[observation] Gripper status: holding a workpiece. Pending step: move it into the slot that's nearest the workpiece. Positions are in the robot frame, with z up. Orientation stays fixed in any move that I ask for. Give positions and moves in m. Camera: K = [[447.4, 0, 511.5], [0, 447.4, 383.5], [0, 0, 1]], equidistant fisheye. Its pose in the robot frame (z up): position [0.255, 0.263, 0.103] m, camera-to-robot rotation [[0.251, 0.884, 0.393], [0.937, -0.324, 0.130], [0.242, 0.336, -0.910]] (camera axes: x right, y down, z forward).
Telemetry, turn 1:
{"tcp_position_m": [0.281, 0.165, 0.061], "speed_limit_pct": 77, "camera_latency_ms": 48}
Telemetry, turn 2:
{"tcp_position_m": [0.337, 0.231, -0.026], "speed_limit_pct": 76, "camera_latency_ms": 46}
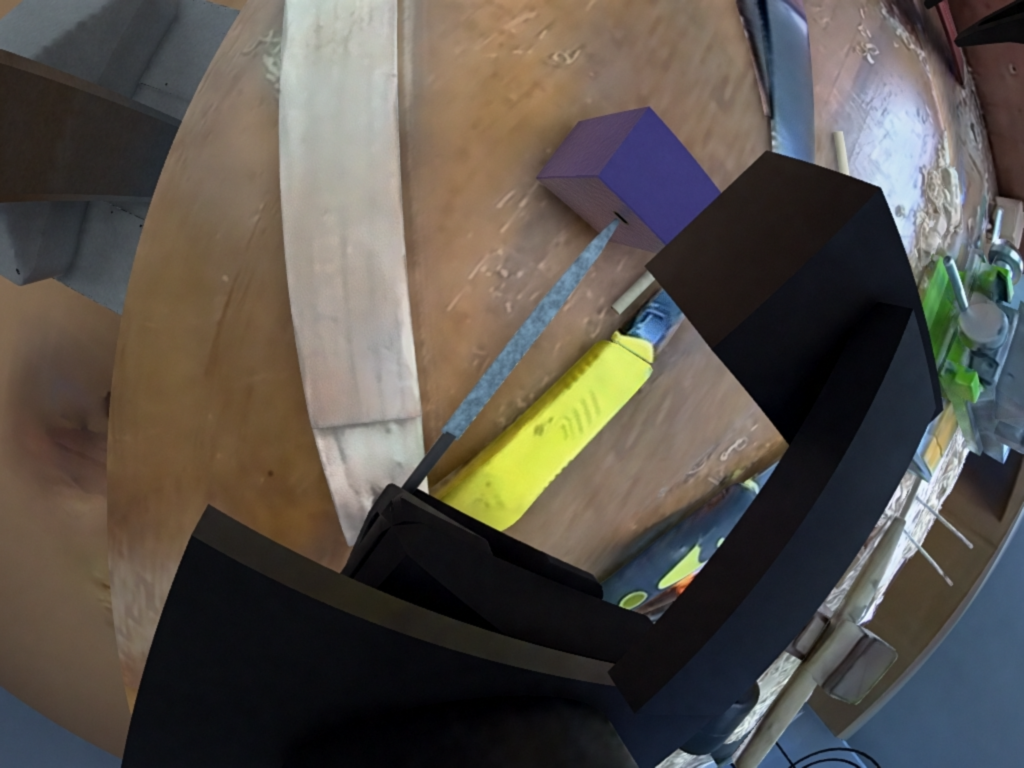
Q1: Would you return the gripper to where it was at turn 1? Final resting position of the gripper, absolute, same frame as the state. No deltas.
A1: [0.281, 0.165, 0.061]
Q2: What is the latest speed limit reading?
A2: 76%
